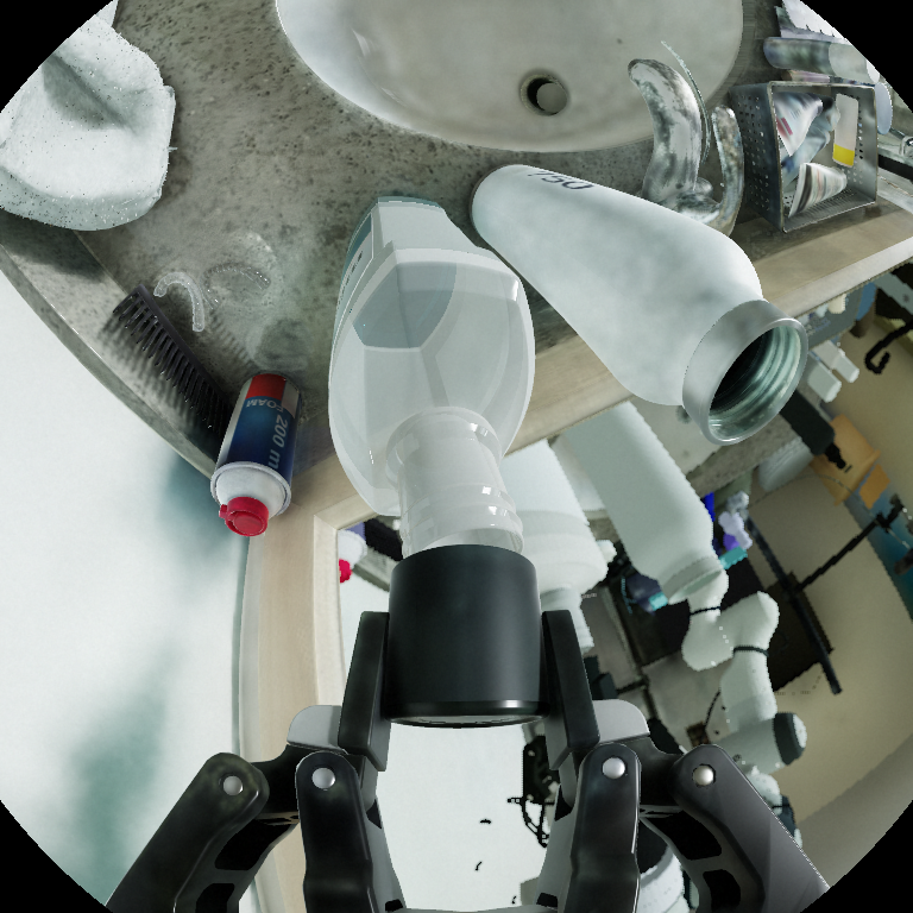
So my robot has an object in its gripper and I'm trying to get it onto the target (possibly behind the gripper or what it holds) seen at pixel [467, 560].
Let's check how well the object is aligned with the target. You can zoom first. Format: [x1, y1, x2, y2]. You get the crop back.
[280, 520, 570, 810]
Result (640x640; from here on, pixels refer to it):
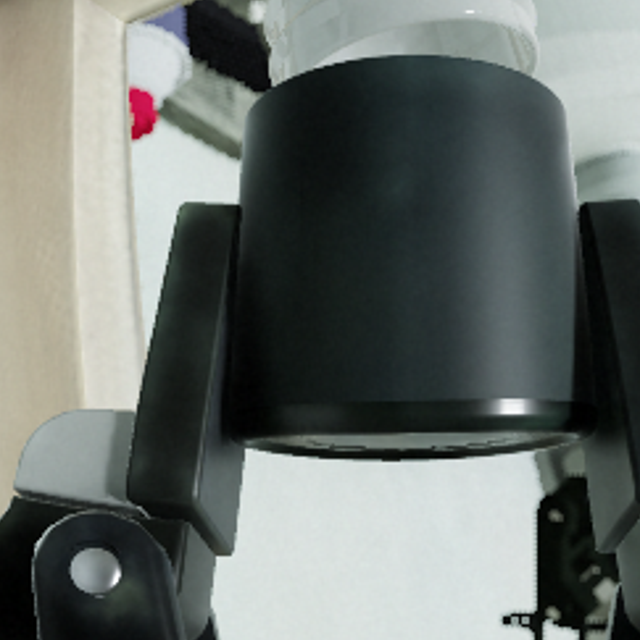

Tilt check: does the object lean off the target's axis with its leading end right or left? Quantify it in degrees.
Right, 11°

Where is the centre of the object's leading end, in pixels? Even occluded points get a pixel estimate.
[405, 133]

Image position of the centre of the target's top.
[414, 91]

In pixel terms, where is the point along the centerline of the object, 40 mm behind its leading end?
[411, 443]

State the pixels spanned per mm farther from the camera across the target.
3.5

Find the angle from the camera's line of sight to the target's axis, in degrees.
62°

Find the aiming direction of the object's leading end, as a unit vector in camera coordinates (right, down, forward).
[-0.01, -0.72, 0.69]

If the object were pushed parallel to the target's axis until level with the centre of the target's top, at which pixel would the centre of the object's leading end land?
[397, 101]

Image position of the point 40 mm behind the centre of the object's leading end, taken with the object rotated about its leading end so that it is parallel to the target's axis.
[481, 434]
